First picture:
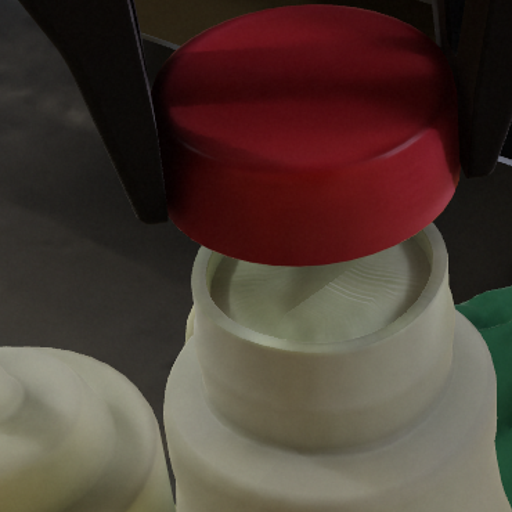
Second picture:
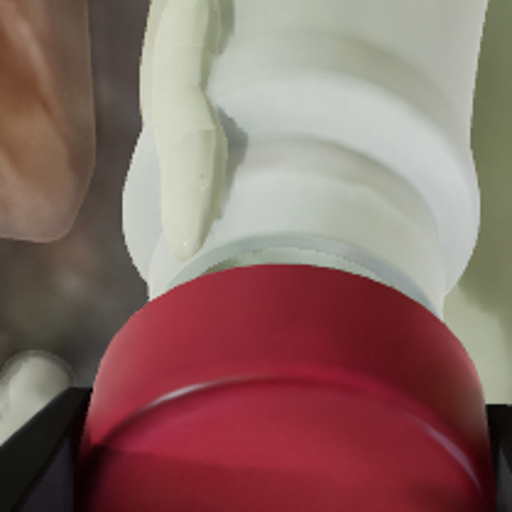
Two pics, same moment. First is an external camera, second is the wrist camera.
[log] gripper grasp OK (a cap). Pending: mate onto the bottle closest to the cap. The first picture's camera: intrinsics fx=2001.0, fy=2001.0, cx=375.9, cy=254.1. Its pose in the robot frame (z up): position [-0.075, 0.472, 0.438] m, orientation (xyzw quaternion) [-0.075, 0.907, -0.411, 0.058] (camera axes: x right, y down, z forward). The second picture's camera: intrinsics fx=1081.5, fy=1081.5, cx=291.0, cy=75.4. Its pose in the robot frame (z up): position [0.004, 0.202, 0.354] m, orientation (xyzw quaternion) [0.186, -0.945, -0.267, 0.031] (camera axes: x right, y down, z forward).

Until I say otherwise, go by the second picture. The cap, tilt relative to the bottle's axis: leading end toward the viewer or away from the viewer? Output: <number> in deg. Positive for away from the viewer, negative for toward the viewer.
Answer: +2
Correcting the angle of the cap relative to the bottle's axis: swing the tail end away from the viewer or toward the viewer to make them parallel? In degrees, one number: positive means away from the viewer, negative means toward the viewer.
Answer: +2
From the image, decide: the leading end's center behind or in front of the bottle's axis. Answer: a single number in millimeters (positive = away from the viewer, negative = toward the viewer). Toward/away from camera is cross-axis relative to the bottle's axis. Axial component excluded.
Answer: -4
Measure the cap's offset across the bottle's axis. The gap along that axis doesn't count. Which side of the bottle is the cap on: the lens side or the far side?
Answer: the lens side
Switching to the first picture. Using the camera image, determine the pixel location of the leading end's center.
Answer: [309, 171]
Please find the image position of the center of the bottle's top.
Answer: [315, 262]
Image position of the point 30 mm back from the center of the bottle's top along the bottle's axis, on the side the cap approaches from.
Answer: [299, 72]
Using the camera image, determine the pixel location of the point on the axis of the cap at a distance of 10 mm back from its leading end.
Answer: [303, 106]
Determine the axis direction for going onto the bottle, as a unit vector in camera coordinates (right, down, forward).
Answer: [0.04, 0.75, 0.65]
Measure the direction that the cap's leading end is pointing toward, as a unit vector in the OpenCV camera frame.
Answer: [0.05, 0.78, 0.63]
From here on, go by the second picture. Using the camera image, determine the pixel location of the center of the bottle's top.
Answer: [287, 351]
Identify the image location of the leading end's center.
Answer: [288, 415]
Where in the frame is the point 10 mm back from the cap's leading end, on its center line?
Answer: [283, 500]
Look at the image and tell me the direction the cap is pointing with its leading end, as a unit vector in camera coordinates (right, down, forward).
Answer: [0.04, -0.49, 0.87]
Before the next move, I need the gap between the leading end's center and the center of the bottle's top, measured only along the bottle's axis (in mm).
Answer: 12 mm
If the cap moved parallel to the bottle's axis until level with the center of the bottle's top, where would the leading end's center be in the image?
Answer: [293, 327]
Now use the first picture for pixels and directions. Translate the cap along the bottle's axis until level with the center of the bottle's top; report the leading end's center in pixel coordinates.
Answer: [315, 244]
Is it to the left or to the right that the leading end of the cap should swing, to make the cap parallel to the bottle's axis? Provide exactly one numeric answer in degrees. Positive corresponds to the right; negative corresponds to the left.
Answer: 0
